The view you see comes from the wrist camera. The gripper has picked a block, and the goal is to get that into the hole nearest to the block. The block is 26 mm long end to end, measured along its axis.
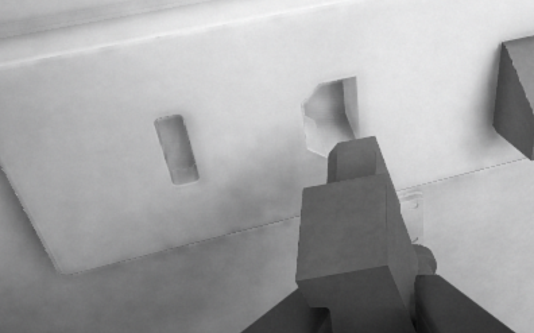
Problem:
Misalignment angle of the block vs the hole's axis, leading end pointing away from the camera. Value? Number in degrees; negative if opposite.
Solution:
4

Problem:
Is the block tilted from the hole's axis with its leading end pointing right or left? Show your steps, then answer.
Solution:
Leading end at (364, 175)
20 mm back along its center line: (363, 280)
If it were straight, that would be at (403, 274)
The difference has a component of 39.0 px left
At about 7.1 px/mm, that's 39.0 / 7.1 = 5.5 mm
Its rear end leans asin(5.5 / 20) = 16° that way, so its leading end points right
So: Right

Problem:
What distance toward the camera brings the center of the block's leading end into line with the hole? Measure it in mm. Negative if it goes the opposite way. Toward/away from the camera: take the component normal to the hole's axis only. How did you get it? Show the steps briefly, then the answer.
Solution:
Leading end at (364, 175), hole at (333, 121)
Gap along the axis ≈ 20.1 mm
Pushed straight in, it lands at (332, 95)
Its miss has a component of 24.3 px toward the camera
Scale that way ≈ 4.01 px/mm
Offset = 24.3 / 4.01 = 6.1 mm
So: -6.1
